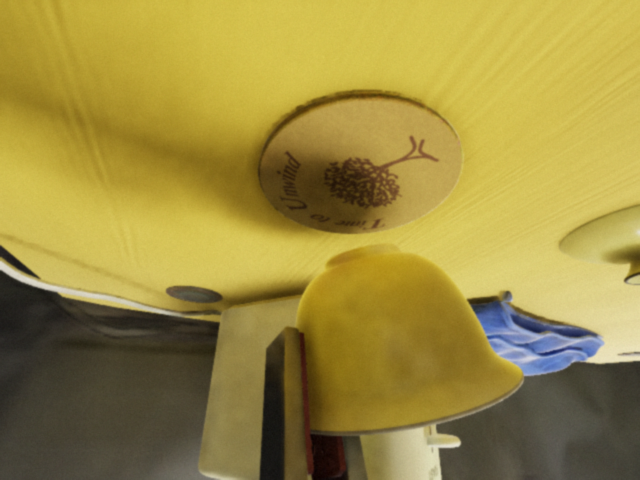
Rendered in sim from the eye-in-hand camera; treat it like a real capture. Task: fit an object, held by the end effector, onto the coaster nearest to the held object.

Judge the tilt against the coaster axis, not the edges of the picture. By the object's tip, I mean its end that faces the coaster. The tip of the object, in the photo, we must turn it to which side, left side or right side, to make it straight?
right

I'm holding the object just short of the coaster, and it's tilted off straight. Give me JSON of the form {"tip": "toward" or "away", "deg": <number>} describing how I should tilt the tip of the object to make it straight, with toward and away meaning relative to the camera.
{"tip": "away", "deg": 14.1}

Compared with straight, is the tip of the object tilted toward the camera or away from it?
The tip is tilted 14.1° toward the camera.

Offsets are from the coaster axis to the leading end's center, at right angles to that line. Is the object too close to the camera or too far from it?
Too far

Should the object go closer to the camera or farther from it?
Closer
